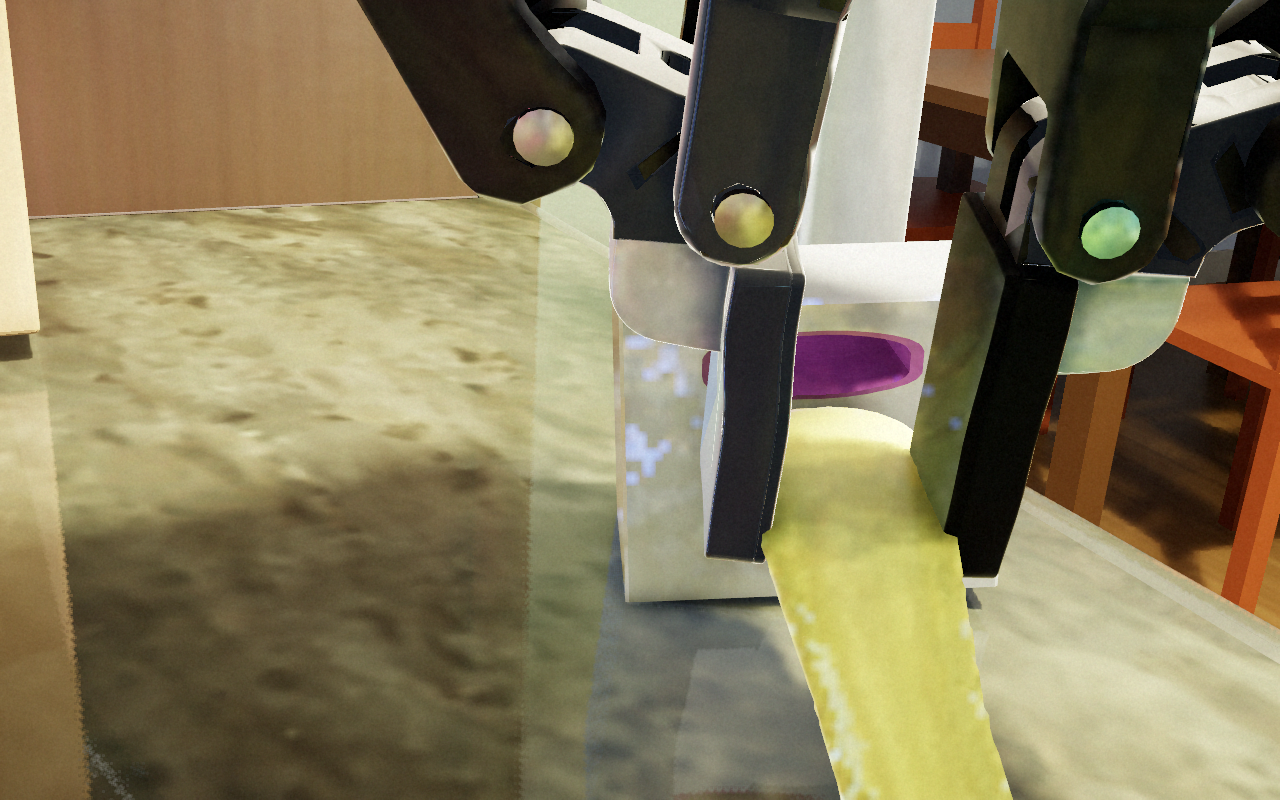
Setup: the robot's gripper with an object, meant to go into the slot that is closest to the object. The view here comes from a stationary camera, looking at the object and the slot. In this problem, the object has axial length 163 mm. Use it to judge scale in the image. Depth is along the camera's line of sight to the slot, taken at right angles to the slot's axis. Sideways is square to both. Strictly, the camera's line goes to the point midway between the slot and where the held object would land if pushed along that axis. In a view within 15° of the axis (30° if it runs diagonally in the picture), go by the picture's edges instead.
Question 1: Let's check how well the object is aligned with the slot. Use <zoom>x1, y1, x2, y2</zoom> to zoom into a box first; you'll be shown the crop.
<zoom>620, 160, 1260, 800</zoom>
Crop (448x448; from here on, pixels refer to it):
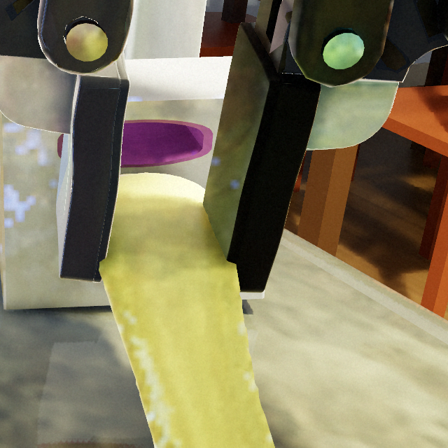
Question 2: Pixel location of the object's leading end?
x=140, y=177
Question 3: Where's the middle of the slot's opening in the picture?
x=135, y=143
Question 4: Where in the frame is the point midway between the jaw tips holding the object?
x=157, y=247
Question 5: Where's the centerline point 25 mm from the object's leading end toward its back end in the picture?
x=160, y=229
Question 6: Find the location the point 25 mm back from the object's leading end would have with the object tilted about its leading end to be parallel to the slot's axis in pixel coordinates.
x=167, y=233
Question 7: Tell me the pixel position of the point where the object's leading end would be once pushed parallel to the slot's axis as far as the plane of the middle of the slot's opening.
x=131, y=159
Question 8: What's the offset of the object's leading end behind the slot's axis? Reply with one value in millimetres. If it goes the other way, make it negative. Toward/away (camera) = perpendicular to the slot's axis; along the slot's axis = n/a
3
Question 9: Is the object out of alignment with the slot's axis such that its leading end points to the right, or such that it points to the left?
right
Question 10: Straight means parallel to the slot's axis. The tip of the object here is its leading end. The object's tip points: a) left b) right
b
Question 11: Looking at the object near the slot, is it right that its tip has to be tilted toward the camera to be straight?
Yes
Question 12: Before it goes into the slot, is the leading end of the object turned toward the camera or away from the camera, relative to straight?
away
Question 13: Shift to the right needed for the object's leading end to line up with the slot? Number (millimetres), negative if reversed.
2
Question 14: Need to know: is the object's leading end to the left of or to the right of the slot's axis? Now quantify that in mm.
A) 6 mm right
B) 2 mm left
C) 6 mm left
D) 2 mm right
B
